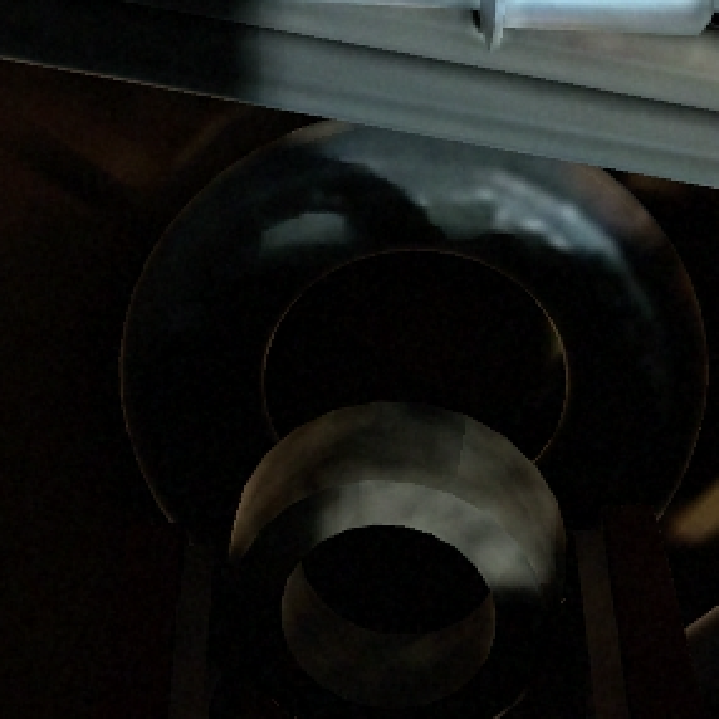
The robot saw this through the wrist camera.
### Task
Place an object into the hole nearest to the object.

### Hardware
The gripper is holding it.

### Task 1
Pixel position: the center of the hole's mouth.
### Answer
(415, 411)
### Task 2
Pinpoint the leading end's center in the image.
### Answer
(399, 549)
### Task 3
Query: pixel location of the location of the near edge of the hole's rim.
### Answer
(417, 233)
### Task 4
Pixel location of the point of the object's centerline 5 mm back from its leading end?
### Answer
(393, 590)
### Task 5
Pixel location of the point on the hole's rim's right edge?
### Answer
(608, 411)
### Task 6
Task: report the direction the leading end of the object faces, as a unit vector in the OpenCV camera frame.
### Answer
[0.05, -0.37, 0.93]
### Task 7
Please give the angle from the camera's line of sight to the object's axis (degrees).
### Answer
32
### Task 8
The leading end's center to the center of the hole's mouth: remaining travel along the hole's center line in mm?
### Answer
32.6 mm
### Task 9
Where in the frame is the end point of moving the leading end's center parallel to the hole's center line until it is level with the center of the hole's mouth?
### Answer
(403, 338)
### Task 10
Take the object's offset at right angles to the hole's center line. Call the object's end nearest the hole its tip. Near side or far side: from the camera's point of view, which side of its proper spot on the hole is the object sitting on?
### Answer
Near side
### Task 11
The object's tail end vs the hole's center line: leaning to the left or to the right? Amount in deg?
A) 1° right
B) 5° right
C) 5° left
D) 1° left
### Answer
C
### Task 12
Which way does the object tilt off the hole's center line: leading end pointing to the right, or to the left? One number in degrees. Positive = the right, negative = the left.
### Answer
+5
